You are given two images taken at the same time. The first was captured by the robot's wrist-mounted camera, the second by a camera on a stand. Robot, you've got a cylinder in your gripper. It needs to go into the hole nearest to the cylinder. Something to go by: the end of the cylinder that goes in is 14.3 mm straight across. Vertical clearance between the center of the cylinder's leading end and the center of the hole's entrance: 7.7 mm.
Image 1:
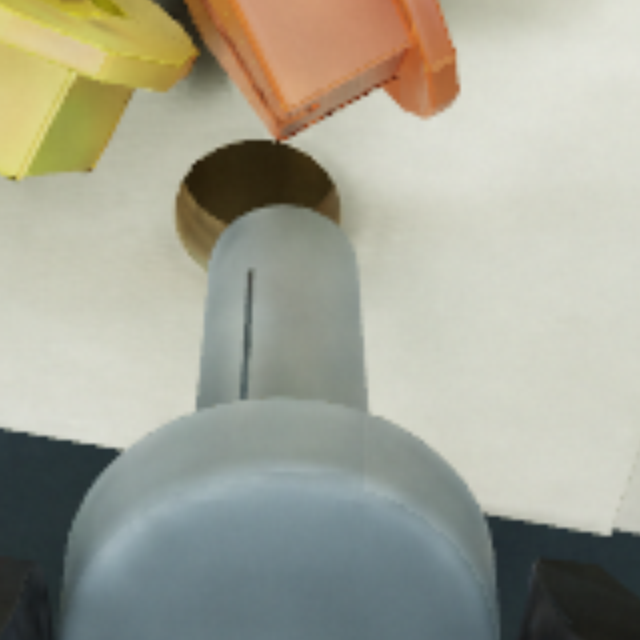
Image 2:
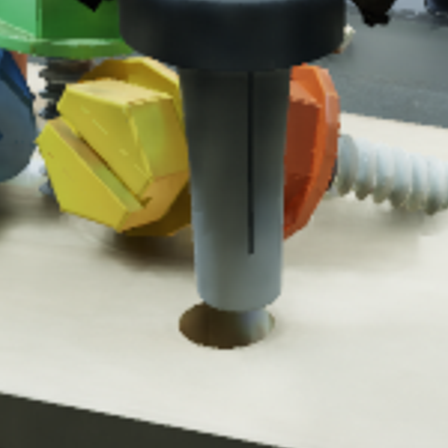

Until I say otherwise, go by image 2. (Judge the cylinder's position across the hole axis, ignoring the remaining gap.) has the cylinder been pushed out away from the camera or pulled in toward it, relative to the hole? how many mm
pulled in toward the camera, 2 mm
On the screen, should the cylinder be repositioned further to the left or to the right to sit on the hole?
It should be repositioned further to the left.
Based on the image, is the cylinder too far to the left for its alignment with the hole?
No
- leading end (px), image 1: [283, 268]
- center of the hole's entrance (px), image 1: [257, 214]
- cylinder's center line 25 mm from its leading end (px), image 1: [282, 421]
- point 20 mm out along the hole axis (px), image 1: [255, 321]
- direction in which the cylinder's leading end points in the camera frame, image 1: [-0.02, -0.46, 0.89]
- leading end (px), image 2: [239, 290]
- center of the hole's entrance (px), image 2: [226, 322]
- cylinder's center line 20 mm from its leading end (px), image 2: [237, 183]
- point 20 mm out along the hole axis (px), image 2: [224, 218]
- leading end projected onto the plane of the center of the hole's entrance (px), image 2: [240, 328]
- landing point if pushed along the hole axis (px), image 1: [283, 229]
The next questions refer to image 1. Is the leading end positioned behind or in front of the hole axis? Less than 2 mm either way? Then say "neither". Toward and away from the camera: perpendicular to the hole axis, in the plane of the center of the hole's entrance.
neither
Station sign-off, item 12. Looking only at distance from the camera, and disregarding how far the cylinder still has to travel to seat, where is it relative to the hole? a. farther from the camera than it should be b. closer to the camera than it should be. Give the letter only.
a
